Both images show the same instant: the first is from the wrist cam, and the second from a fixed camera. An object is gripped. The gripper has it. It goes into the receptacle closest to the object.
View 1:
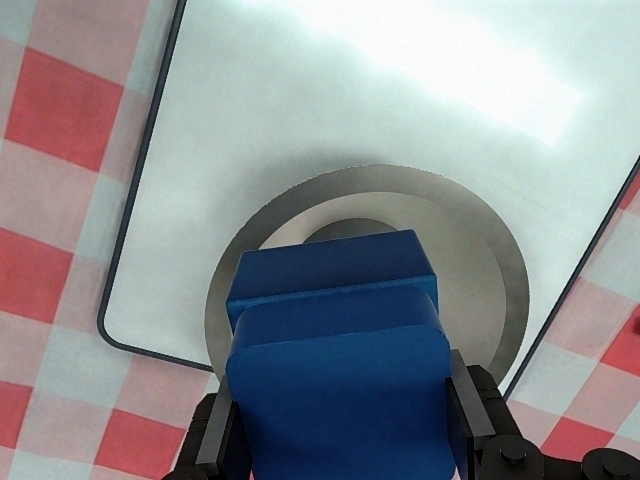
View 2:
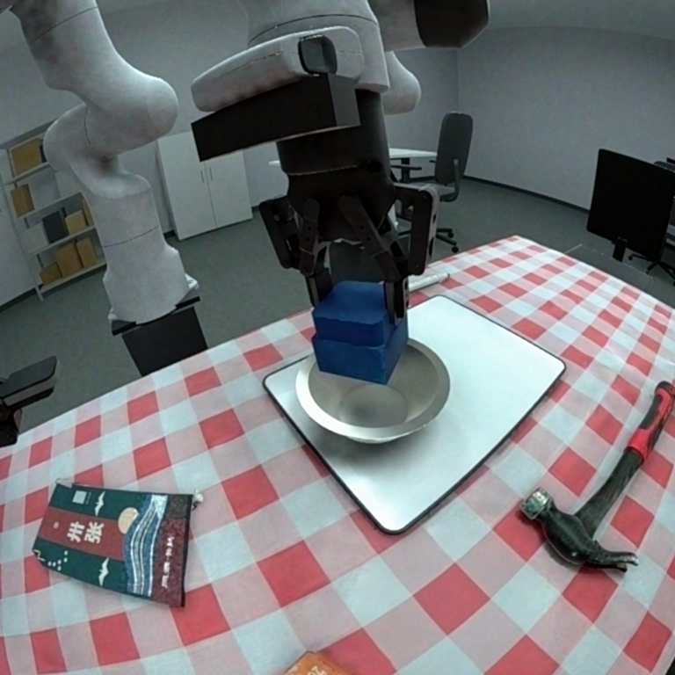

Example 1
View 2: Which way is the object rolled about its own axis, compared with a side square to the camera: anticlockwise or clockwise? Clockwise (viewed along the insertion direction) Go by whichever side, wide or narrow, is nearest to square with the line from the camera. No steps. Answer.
clockwise
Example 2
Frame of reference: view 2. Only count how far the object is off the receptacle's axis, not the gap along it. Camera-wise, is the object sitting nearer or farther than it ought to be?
farther
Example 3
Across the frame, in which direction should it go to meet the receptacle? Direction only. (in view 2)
right
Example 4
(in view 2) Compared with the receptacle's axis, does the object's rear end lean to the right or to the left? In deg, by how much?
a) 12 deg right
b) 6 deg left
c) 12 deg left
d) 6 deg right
b
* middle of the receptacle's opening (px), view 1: (370, 326)
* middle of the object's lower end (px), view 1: (338, 313)
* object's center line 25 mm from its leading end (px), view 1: (341, 352)
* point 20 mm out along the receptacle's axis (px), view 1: (380, 353)
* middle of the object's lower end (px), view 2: (365, 355)
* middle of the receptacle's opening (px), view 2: (373, 376)
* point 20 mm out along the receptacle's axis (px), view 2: (373, 358)
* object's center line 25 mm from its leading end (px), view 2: (362, 333)
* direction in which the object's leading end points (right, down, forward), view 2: [0.17, 0.80, 0.58]
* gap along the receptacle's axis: 9 mm
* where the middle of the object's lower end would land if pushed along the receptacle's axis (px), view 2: (365, 363)
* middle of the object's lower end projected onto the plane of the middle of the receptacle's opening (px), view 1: (335, 302)
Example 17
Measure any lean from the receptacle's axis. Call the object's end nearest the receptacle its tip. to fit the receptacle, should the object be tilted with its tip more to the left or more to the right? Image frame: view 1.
left
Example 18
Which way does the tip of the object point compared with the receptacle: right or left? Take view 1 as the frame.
Right
